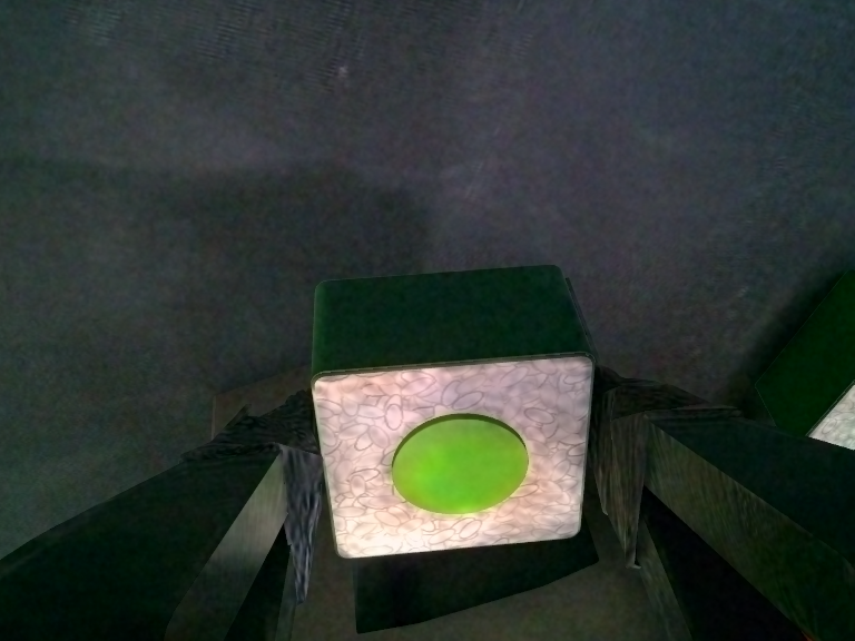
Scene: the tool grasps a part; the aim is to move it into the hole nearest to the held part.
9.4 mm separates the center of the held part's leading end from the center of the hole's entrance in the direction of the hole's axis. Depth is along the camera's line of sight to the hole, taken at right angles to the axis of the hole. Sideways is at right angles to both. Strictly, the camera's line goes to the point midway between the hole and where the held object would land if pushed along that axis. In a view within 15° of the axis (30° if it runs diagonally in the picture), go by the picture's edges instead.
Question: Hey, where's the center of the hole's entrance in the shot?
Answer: [464, 537]
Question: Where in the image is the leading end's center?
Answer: [451, 497]
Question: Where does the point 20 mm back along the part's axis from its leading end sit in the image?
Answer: [448, 405]
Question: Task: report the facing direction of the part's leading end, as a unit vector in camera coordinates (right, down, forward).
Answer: [0.04, 0.79, 0.61]
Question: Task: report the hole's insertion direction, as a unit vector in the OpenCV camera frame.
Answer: [0.31, 0.68, 0.66]
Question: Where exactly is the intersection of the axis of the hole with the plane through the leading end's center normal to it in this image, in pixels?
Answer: [448, 506]
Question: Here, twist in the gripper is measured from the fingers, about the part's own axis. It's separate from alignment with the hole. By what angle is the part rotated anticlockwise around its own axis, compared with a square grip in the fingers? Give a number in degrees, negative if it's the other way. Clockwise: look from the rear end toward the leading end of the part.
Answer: 1.5
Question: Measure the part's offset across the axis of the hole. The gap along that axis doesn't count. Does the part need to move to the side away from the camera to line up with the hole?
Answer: No
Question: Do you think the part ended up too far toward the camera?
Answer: No
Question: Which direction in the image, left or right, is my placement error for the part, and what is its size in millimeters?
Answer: Right, 1 mm
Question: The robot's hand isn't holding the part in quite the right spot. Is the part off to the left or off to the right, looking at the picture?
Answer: It's off to the right.
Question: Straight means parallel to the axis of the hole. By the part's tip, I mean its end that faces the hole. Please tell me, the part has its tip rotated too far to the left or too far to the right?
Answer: Too far to the left.
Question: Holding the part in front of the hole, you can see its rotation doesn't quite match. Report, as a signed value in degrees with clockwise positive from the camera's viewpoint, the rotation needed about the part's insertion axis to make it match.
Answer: -1.9 degrees
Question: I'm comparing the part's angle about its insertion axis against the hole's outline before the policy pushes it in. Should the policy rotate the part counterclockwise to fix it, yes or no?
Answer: Yes.
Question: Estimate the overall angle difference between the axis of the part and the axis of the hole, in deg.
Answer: 17.1
